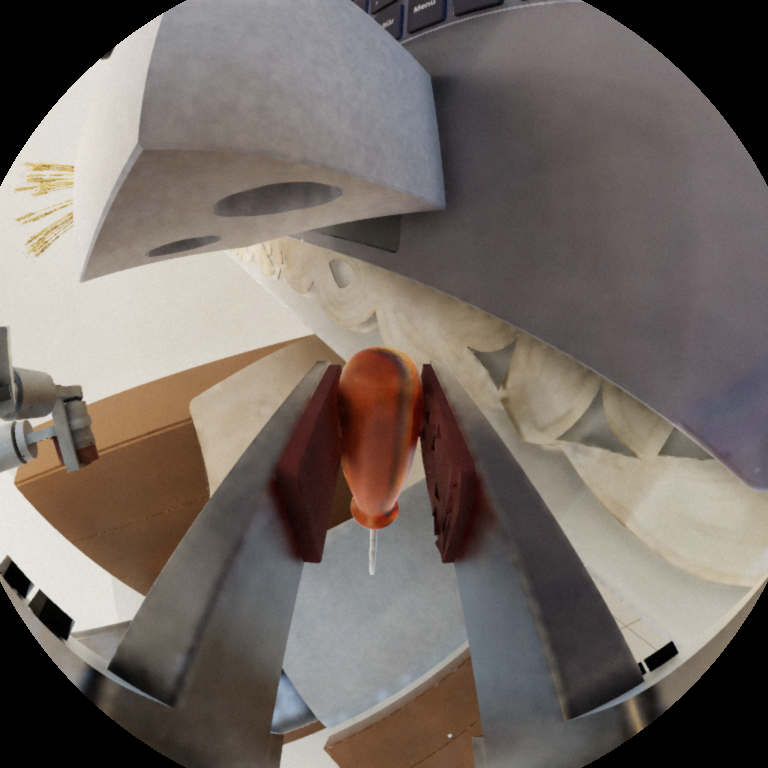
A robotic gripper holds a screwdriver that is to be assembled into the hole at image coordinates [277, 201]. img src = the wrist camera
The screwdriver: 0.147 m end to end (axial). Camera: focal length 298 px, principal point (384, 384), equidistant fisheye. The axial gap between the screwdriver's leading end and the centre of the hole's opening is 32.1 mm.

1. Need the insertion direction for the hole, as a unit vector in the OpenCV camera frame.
[-0.07, -0.91, -0.41]

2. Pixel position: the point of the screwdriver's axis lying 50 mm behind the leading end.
(375, 491)

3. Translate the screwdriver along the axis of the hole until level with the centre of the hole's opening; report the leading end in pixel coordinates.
(370, 191)

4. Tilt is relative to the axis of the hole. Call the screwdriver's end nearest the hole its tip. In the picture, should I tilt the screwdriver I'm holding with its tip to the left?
Yes

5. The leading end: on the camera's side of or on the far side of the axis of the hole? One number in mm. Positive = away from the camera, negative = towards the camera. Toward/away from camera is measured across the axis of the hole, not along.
0

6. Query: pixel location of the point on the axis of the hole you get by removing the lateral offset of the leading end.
(298, 367)

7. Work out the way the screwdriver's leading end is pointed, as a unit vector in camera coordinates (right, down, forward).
[0.05, -0.79, -0.61]

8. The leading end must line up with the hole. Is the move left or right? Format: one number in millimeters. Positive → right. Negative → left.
-17

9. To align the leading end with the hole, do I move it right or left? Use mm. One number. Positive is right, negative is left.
-17

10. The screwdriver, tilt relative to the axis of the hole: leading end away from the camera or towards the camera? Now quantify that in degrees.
towards, 15°
